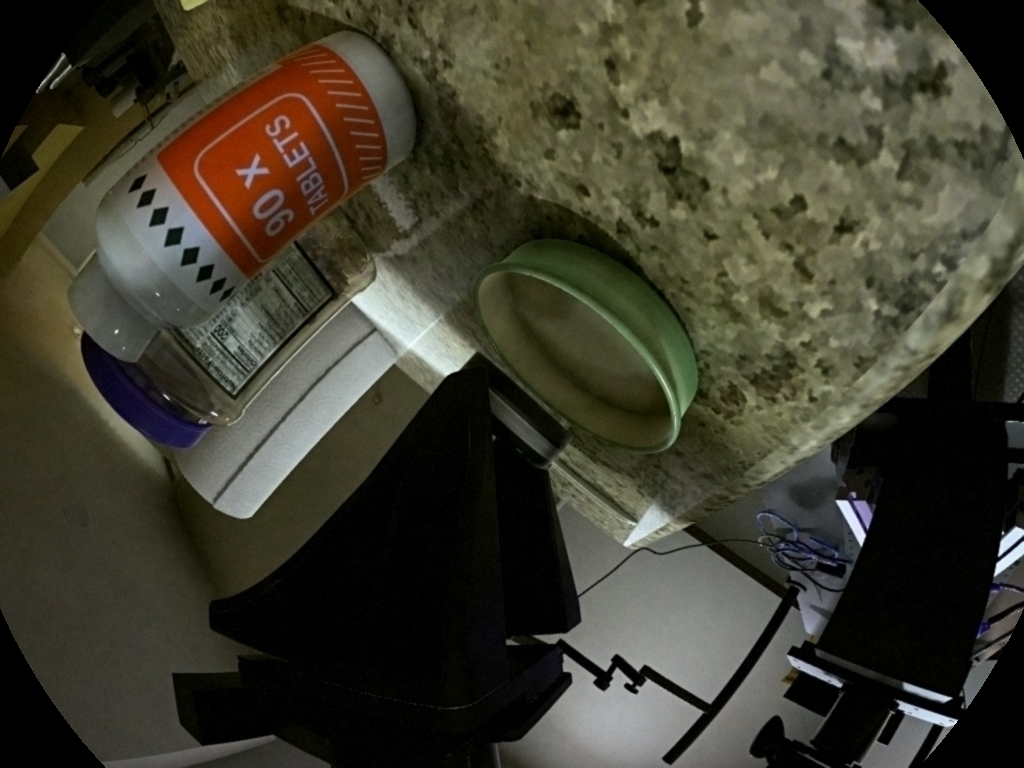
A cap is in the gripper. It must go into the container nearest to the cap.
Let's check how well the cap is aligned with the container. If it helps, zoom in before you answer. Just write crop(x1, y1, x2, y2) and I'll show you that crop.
crop(450, 180, 850, 580)
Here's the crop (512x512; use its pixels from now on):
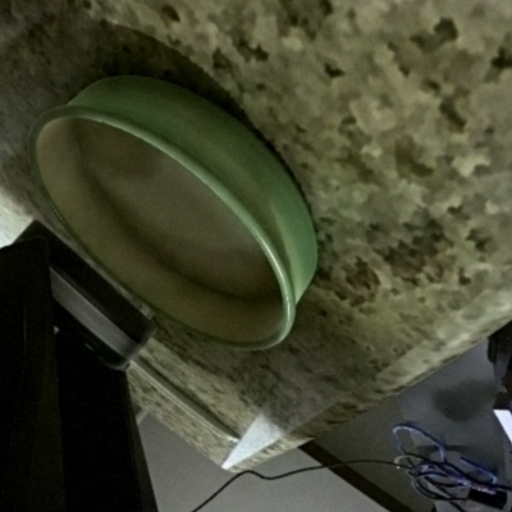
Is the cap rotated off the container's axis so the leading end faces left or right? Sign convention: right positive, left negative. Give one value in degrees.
0
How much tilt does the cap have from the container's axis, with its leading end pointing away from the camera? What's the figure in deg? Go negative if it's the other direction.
-16
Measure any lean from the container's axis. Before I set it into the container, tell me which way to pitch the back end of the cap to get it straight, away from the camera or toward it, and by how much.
Toward the camera by 16°
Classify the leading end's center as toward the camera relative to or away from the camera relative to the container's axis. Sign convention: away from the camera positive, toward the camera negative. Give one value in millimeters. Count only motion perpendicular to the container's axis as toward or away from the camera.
12.6
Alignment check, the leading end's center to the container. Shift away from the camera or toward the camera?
Toward
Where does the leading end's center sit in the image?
[97, 273]
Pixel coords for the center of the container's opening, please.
[146, 245]
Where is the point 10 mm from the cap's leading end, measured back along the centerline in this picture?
[69, 304]
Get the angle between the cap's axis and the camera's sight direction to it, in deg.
89°
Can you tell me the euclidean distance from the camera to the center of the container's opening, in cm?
11.1 cm
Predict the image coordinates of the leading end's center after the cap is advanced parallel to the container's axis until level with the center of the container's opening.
[119, 248]
